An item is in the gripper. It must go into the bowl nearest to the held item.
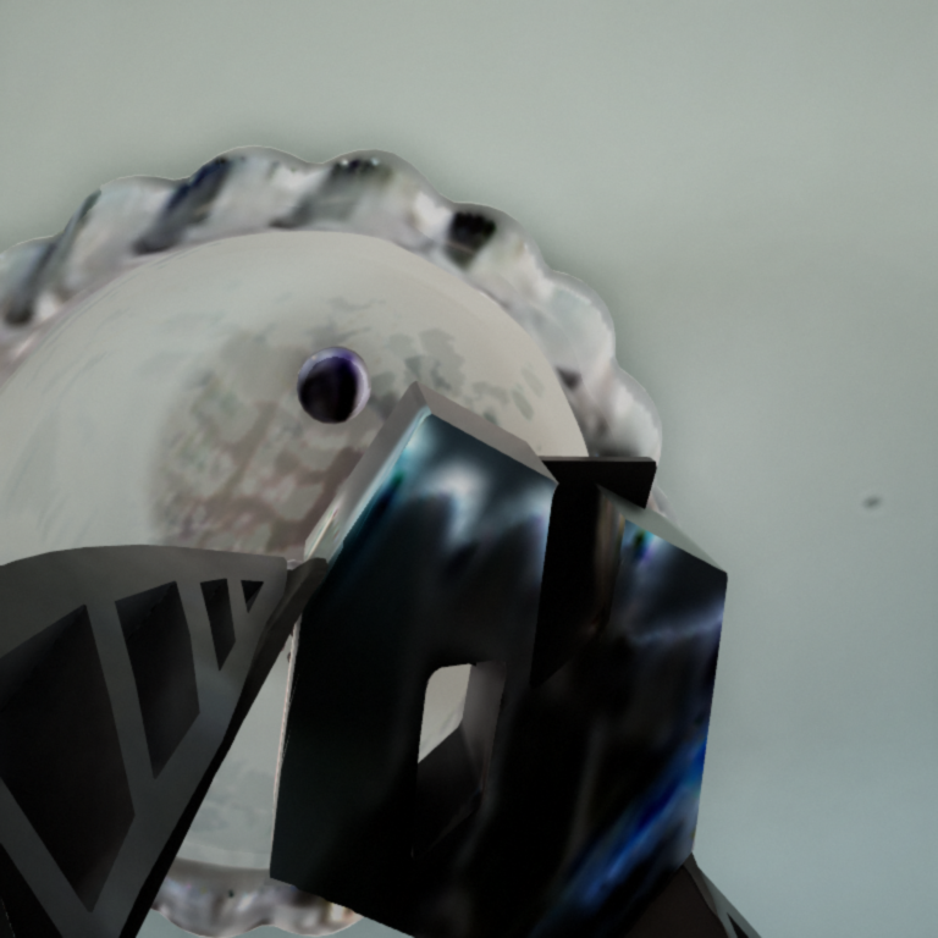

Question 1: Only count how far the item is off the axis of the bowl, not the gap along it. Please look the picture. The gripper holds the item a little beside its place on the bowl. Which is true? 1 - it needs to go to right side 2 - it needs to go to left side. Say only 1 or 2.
2
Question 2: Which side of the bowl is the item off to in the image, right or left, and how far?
Right, 21.0 mm
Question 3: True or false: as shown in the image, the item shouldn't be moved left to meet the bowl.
False
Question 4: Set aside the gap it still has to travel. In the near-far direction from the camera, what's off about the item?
It's too far from the camera.
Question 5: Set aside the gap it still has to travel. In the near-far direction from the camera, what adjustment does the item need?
Move it nearer the camera.
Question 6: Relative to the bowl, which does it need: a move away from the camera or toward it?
toward
